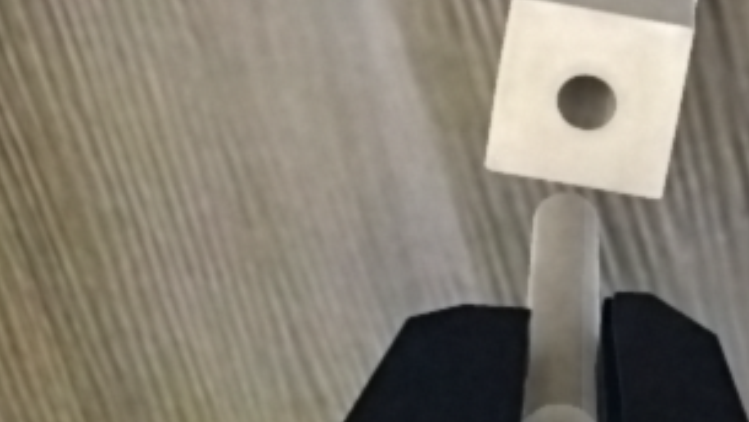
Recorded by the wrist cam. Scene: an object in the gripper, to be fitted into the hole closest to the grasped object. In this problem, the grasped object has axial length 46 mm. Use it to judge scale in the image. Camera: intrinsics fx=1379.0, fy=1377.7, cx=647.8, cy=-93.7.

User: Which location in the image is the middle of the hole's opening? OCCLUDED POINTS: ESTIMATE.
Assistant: [586, 102]

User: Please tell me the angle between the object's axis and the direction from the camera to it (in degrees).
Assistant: 28.3°

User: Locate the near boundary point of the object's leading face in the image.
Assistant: [570, 191]

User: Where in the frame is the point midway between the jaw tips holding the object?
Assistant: [559, 379]

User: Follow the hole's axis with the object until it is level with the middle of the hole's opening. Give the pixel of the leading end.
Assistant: [583, 114]

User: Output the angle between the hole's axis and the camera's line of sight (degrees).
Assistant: 25.3°

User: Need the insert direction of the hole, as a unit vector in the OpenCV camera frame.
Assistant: [0.03, -0.29, 0.96]

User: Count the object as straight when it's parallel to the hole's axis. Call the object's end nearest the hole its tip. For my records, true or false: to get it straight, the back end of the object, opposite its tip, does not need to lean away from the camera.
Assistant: False

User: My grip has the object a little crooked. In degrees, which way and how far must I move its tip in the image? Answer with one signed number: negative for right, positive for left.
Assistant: -3.7°

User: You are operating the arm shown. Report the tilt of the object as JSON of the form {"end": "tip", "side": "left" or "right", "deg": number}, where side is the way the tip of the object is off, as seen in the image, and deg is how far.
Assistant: {"end": "tip", "side": "left", "deg": 3.7}

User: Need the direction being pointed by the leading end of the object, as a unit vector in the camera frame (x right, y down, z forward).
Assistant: [-0.04, -0.27, 0.96]

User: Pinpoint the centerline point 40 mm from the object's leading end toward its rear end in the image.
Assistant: [560, 401]

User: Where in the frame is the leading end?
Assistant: [565, 220]

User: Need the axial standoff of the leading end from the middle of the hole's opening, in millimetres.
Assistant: 32.9 mm

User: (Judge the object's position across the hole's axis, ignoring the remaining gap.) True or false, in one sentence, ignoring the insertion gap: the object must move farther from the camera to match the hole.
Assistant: False, it must not move farther from the camera.

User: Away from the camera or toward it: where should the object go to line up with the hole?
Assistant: Toward it
